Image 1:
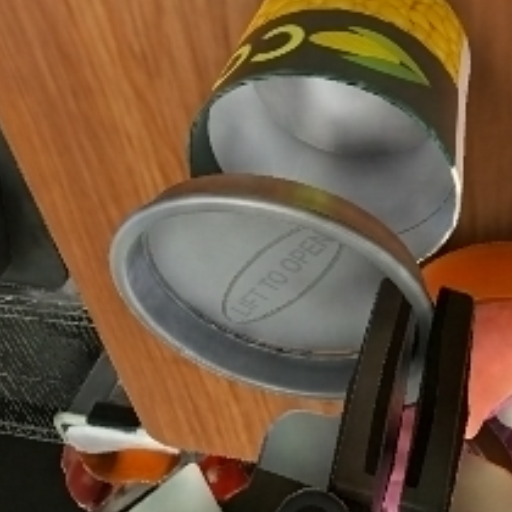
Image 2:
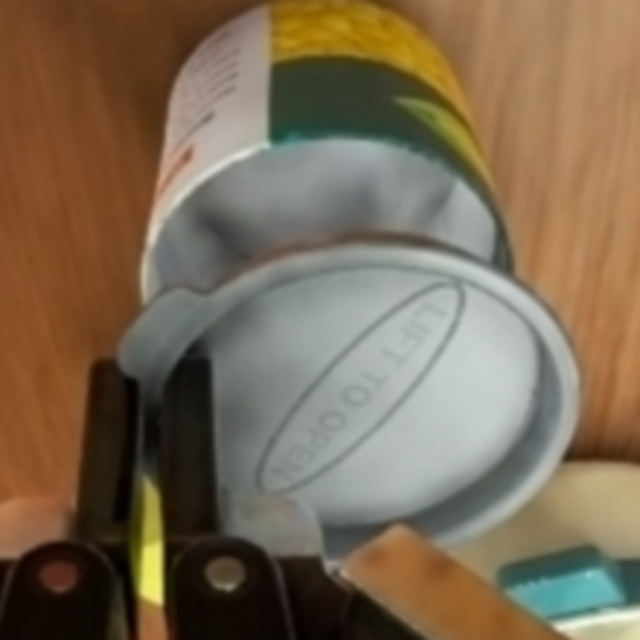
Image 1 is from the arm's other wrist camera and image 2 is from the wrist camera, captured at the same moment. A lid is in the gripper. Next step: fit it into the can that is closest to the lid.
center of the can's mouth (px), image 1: [317, 185]
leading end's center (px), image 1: [279, 270]
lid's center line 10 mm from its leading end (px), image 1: [266, 314]
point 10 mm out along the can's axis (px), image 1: [308, 217]
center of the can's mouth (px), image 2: [330, 291]
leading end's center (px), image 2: [354, 393]
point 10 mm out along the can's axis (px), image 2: [333, 331]
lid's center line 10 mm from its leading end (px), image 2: [359, 437]
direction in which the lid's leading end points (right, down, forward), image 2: [0.04, -0.42, 0.91]
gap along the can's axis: 24.8 mm
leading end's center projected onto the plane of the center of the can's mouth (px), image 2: [345, 290]
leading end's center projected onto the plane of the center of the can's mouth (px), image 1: [306, 185]
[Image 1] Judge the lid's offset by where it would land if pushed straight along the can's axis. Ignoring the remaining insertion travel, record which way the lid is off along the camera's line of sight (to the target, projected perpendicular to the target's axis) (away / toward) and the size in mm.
Away, 1.1 mm
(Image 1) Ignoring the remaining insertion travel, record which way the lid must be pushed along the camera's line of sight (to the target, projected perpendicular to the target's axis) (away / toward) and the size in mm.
Toward, 1.1 mm
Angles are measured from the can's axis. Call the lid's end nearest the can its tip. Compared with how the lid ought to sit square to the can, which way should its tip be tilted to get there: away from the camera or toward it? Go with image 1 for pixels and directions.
Away from the camera
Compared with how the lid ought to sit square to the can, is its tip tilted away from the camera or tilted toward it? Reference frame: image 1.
Toward it
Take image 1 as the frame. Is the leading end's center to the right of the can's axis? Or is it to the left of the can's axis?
left
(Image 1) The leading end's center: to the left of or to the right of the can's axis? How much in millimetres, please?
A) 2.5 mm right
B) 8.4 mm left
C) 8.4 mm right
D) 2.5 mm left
D
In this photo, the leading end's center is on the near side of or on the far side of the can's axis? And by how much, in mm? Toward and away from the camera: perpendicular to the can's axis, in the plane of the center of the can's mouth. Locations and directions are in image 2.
near side, 0.1 mm
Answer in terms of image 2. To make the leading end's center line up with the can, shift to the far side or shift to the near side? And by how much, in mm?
far side, 0.1 mm
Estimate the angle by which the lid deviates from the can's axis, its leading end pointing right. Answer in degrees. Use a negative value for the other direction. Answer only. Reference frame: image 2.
-1
